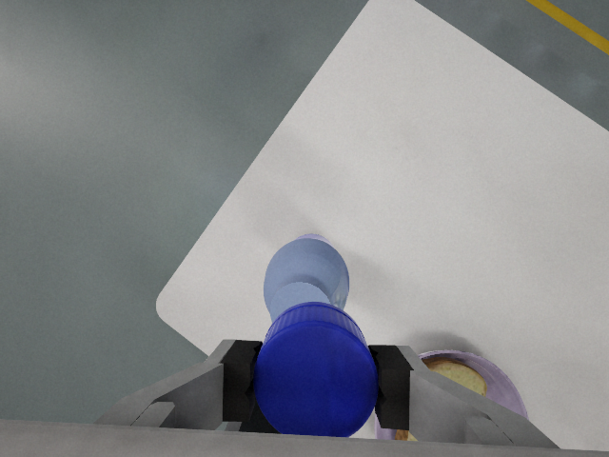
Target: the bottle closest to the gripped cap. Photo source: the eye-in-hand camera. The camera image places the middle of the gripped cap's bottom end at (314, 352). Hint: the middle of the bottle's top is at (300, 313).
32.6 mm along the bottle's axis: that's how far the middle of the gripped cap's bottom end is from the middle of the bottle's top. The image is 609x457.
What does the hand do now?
Move the gripped cap 7.8 mm to the left and 1.5 mm nearer to the camera. Then guide it straight on.
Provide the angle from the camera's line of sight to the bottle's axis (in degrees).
22.1°
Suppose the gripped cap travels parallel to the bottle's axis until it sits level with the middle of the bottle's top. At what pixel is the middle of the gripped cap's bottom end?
(314, 317)
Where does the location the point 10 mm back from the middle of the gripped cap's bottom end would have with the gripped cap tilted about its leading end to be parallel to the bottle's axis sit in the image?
(314, 369)
